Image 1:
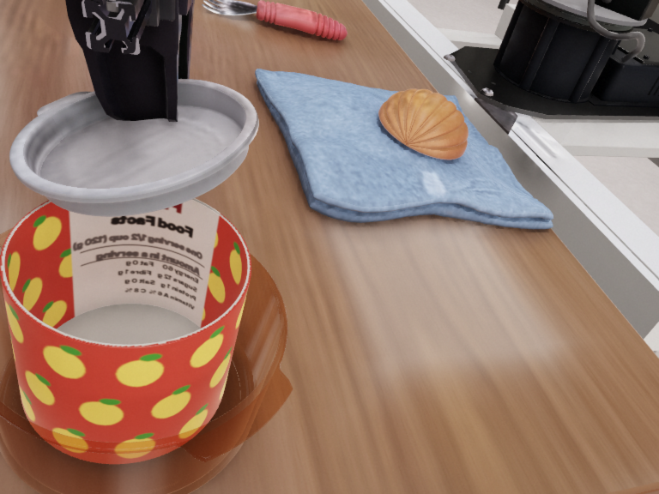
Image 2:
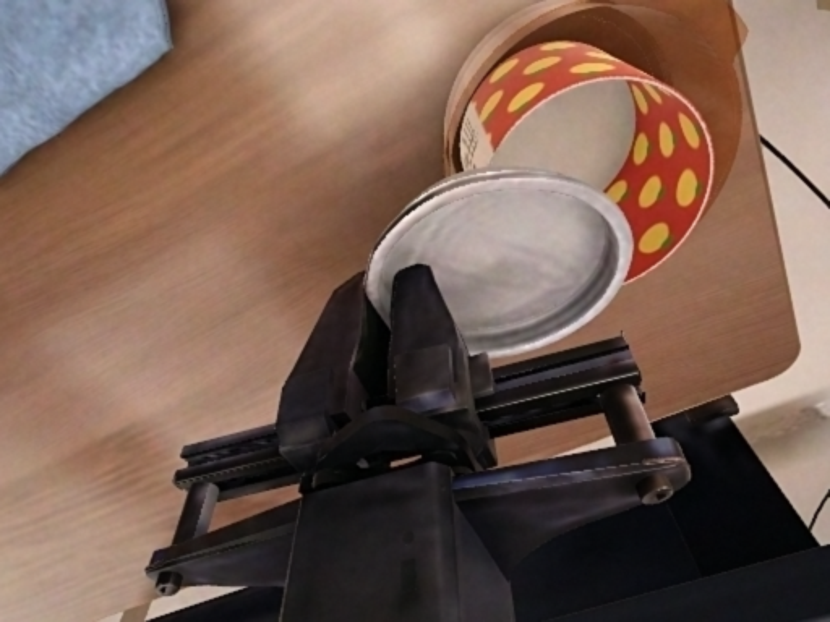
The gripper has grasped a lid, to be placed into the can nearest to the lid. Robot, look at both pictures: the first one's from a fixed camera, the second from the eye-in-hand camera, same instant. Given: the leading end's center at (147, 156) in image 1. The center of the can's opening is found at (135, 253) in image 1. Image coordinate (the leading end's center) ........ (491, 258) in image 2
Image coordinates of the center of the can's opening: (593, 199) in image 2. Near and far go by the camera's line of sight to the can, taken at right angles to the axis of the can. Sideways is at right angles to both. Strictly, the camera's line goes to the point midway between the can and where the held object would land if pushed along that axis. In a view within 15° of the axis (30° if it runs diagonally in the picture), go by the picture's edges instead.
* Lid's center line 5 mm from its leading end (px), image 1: (142, 141)
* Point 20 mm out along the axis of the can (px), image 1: (137, 193)
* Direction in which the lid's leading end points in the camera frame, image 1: [0.04, 0.76, 0.65]
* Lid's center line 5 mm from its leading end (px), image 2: (494, 272)
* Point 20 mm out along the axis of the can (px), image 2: (619, 233)
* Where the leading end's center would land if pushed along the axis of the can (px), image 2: (485, 239)
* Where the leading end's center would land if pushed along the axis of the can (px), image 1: (145, 186)
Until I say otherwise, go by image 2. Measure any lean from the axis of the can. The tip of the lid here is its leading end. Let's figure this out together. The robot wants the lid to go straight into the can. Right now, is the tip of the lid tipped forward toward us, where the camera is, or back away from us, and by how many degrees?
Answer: Forward toward us, 16 degrees.
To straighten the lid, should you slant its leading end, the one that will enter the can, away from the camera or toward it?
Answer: away
